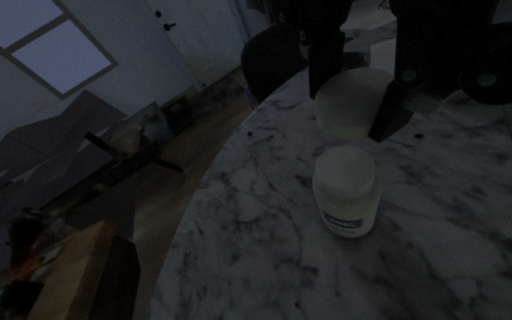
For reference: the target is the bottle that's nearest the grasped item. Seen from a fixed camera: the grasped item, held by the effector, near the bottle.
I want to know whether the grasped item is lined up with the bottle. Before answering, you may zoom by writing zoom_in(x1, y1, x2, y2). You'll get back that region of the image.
zoom_in(210, 20, 410, 220)
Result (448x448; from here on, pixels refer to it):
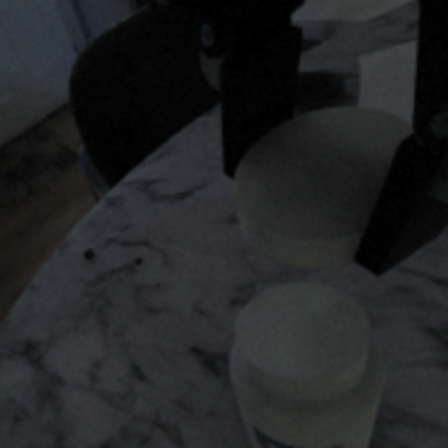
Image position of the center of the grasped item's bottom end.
(321, 201)
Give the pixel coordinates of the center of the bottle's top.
(298, 326)
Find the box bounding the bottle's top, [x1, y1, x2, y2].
[235, 281, 370, 379]
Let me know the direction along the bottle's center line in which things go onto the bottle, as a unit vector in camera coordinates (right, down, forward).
[0.38, 0.61, 0.70]
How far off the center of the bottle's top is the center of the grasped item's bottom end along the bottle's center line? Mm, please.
34.1 mm
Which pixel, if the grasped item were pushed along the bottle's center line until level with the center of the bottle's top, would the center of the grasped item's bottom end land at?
(320, 277)
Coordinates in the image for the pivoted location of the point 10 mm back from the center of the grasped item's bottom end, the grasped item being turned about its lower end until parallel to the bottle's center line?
(321, 172)
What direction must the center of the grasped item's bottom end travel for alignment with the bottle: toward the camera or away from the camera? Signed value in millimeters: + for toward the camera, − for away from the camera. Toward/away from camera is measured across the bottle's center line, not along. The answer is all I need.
21.4
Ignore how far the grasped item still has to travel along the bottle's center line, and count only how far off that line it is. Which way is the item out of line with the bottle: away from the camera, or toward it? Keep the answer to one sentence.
It is out of line away from the camera.
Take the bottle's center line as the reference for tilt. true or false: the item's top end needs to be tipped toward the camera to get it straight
false
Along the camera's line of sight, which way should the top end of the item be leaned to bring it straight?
Away from the camera
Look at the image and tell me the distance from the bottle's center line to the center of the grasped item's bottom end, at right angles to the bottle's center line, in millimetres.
22.6 mm
